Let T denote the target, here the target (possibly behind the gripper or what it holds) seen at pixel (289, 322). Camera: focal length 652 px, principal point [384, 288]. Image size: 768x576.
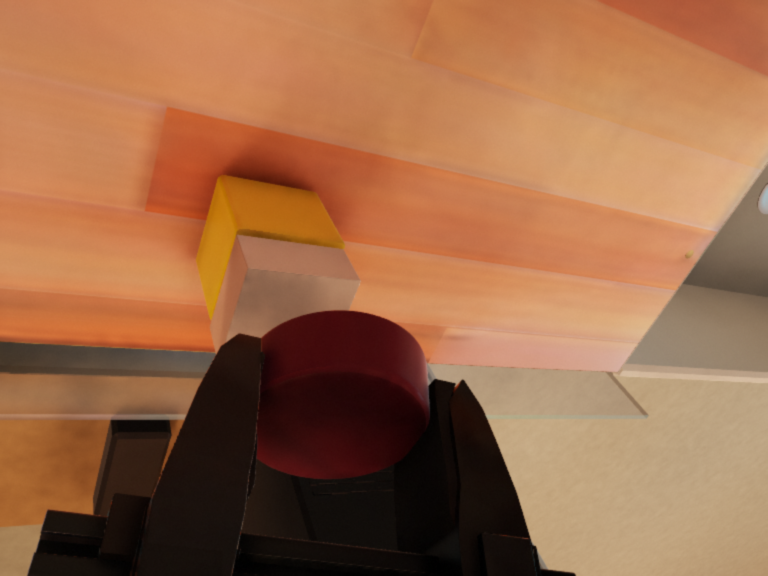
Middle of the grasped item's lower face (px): [336, 369]
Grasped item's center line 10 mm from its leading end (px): [337, 405]
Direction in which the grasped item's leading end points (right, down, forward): [-0.07, -0.69, 0.72]
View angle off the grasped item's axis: 51 degrees
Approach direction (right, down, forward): [-0.34, -0.59, 0.73]
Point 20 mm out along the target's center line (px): [311, 378]
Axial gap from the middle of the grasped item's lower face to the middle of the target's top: 19.0 mm
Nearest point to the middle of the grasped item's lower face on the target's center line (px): [310, 375]
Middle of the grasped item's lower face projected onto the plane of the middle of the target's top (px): [314, 317]

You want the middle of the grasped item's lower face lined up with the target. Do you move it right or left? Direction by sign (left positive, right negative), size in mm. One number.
6.1

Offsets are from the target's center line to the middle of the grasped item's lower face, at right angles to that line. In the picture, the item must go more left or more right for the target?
More left

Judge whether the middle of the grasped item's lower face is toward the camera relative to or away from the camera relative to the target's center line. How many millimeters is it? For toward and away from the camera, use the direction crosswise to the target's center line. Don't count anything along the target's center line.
1.6 mm away

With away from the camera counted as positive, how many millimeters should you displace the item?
-1.6 mm

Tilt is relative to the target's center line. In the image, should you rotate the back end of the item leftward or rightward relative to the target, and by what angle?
Rightward, 17°

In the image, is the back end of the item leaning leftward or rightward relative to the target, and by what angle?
Leftward, 17°

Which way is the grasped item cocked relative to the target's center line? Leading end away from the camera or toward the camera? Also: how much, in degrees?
1 degree toward
